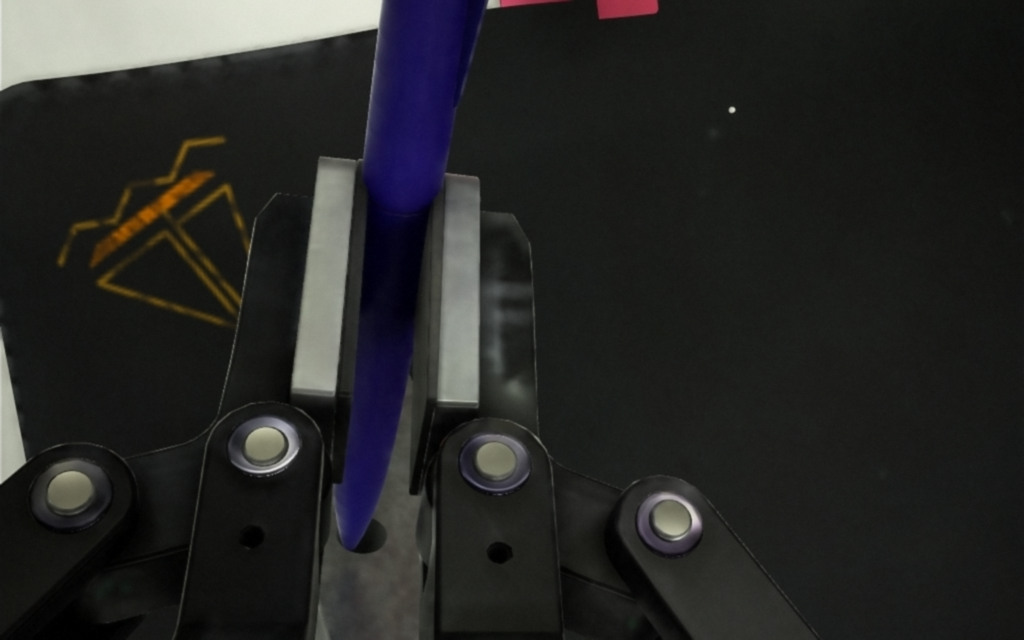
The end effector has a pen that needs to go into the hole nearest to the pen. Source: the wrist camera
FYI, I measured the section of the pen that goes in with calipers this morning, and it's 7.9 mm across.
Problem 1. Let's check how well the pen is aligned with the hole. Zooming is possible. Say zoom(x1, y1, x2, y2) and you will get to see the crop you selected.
zoom(190, 370, 460, 640)
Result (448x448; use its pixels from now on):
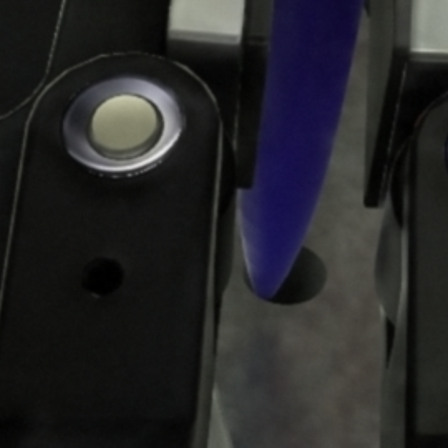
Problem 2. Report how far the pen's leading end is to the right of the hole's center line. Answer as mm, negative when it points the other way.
-1.9
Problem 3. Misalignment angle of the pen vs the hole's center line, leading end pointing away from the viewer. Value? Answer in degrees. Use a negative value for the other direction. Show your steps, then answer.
If it were straight, the pen would be seen about 43° from end-on
It's seen about 30° from end-on
Its back end leans 43 - 30 = 13° toward the viewer, so its leading end points away from the viewer
=> 13
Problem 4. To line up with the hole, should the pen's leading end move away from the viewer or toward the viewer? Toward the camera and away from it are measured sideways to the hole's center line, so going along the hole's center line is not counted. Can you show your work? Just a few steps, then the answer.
Leading end at [264, 290], hole at [284, 273]
Gap along the axis ≈ 3.0 mm
Pushed straight in, it lands at [262, 308]
Its miss has a component of 37.8 px toward the viewer
Scale that way ≈ 6.54 px/mm
Offset = 37.8 / 6.54 = 5.8 mm
=> away
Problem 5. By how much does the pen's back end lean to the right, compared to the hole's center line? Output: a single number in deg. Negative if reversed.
0
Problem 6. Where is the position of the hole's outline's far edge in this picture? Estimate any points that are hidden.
[289, 242]
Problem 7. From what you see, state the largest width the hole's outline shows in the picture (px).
85 px
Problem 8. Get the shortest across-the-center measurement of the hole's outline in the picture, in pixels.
62 px
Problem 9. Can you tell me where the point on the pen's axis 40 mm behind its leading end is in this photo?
[296, 74]
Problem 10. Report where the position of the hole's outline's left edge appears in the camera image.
[242, 267]
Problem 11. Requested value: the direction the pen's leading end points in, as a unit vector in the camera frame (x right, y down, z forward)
[-0.18, 0.67, 0.72]
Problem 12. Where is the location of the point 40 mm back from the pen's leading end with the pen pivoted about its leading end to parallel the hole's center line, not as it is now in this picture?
[306, 10]
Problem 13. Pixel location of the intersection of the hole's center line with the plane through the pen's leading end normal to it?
[287, 254]
